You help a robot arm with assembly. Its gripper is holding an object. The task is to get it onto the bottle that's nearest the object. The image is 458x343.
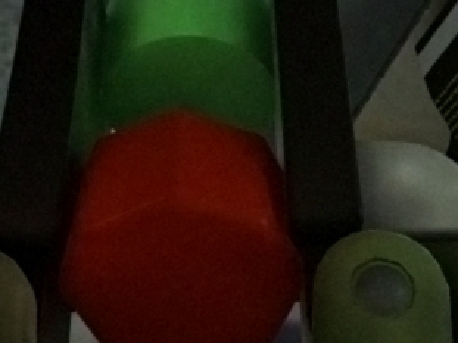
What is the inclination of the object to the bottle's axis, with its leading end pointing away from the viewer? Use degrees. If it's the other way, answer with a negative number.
11

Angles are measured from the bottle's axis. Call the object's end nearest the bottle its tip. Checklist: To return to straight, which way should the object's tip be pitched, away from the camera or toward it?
The tip should be pitched 11° toward the camera.

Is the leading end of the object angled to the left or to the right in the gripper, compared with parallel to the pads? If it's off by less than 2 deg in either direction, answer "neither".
neither
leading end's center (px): [186, 203]
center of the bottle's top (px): [189, 103]
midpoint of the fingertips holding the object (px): [188, 0]
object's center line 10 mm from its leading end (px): [182, 268]
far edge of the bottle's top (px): [187, 163]
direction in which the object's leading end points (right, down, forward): [-0.01, -0.48, 0.88]
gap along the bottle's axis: 15 mm
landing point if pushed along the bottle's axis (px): [188, 104]
